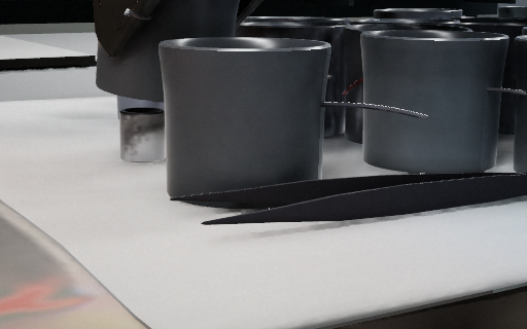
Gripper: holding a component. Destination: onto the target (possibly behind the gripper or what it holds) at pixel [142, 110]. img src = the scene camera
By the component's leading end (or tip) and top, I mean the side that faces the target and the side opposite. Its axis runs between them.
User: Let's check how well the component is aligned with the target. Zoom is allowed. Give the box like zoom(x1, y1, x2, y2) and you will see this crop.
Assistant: zoom(60, 0, 280, 220)
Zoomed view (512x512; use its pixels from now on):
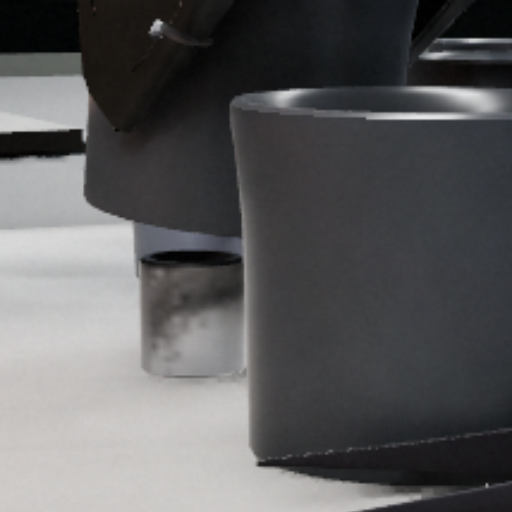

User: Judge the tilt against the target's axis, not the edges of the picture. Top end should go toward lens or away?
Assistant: away

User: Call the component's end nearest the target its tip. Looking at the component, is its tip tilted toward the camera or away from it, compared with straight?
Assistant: away

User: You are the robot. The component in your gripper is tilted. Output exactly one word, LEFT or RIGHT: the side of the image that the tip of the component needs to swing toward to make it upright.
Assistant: RIGHT

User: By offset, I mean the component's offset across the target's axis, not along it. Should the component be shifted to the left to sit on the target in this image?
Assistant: Yes

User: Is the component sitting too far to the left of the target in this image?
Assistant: No

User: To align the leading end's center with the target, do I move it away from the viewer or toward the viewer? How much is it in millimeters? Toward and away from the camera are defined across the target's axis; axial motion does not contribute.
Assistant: Unclear from this view: somewhere between 12.0 mm toward and 1.0 mm away. I'd look again from closer, or from another side.
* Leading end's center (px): [236, 209]
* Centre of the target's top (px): [192, 256]
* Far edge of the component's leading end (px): [235, 183]
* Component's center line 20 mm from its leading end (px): [246, 93]
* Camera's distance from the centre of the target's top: 39.6 cm
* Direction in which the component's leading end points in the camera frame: [-0.11, 0.96, 0.24]
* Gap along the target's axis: 7.1 mm
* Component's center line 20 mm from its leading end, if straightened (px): [235, 92]
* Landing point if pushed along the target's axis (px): [237, 250]
